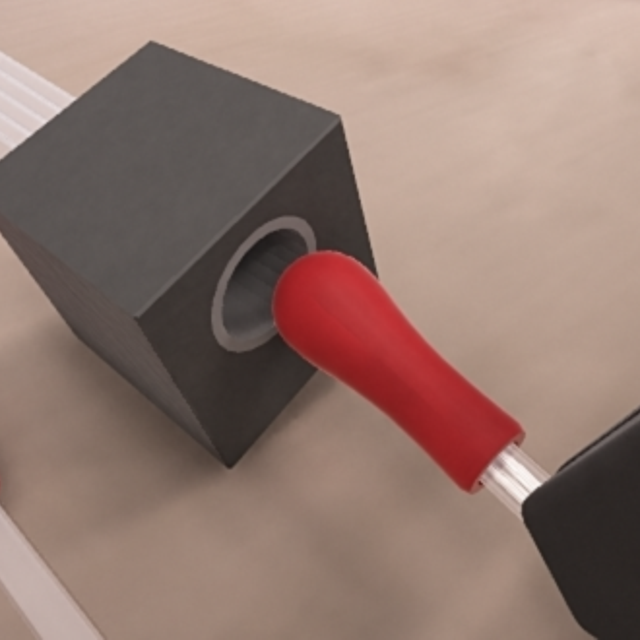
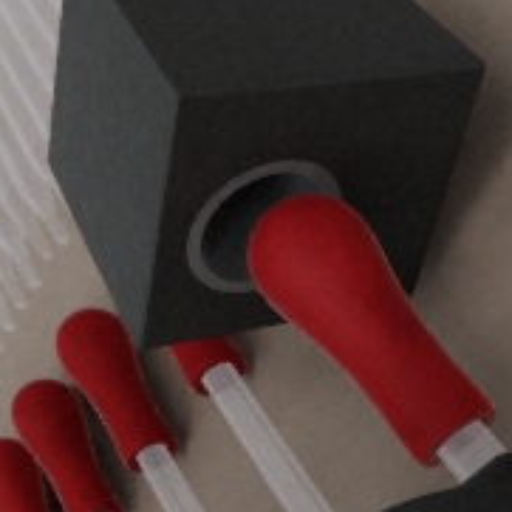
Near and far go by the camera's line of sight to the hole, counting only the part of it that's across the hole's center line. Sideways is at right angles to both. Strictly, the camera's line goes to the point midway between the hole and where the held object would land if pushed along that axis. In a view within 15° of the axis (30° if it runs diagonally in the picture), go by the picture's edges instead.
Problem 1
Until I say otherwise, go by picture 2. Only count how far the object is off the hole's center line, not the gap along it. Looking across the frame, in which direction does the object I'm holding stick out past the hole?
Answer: To the right.

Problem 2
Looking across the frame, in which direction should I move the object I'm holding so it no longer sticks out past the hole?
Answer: To the left.

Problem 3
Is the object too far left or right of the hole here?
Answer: right

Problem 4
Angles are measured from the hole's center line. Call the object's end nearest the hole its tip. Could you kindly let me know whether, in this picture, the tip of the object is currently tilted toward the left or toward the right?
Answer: The tip is tilted toward the left.

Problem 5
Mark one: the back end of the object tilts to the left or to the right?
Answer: right

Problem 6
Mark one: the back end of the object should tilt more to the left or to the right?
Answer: left

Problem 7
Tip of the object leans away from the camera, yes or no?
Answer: No

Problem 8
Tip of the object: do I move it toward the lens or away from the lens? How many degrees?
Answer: Away from the lens, 11°

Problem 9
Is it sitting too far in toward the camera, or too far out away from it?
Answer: Too far in toward the camera
